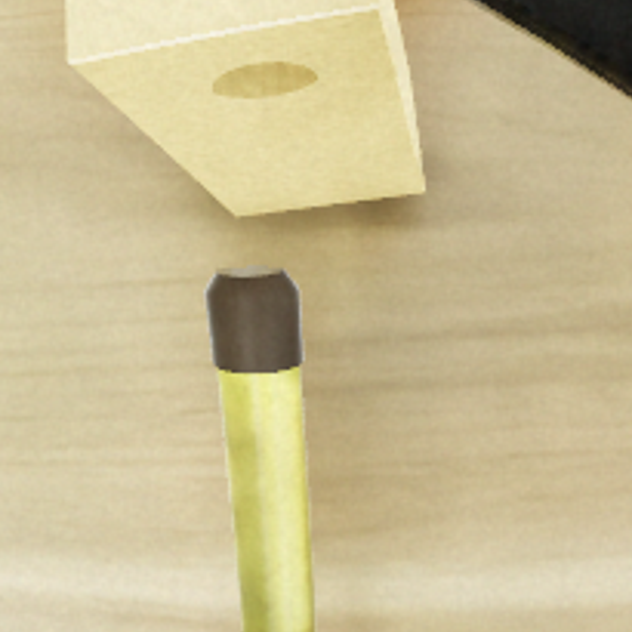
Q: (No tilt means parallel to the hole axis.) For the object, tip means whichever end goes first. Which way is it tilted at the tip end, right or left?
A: right
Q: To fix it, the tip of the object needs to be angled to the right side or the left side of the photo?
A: It needs to be angled to the left side.
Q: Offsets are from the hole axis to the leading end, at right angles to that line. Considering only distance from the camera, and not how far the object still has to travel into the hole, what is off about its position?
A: It is too far from the camera
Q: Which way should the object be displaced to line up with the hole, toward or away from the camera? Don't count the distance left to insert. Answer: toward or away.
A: toward
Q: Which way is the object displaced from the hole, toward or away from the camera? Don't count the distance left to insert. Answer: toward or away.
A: away
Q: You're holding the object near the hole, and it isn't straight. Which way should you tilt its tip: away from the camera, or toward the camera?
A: away
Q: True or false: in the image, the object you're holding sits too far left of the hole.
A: True
